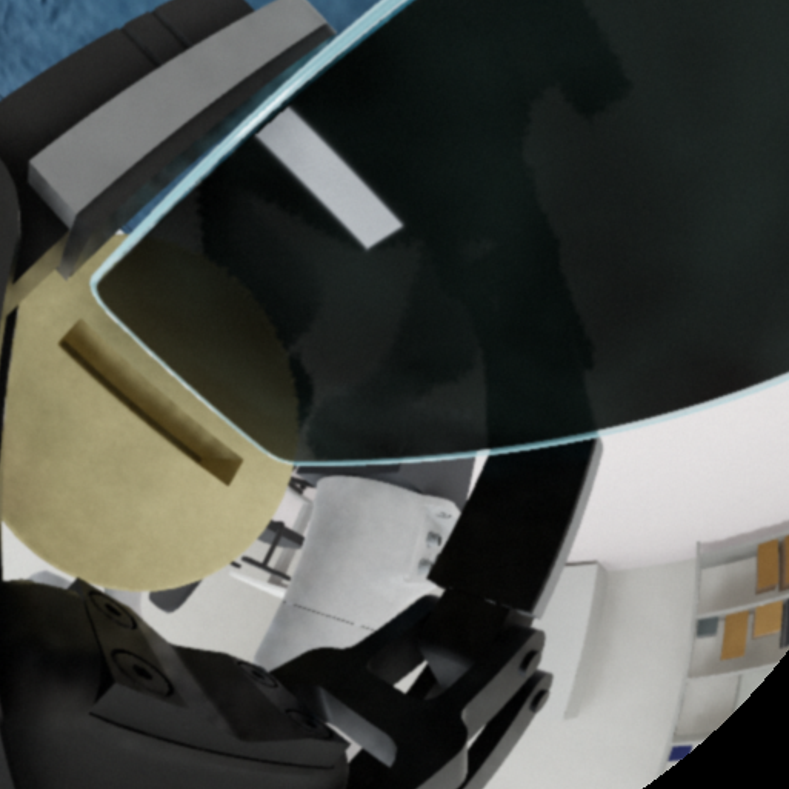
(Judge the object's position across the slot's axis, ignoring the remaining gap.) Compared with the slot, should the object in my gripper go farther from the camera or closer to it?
It should go farther from the camera.
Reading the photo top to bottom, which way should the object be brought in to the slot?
Toward the bottom
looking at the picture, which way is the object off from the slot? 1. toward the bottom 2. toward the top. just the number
2
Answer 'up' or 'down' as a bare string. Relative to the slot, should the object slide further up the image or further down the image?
down
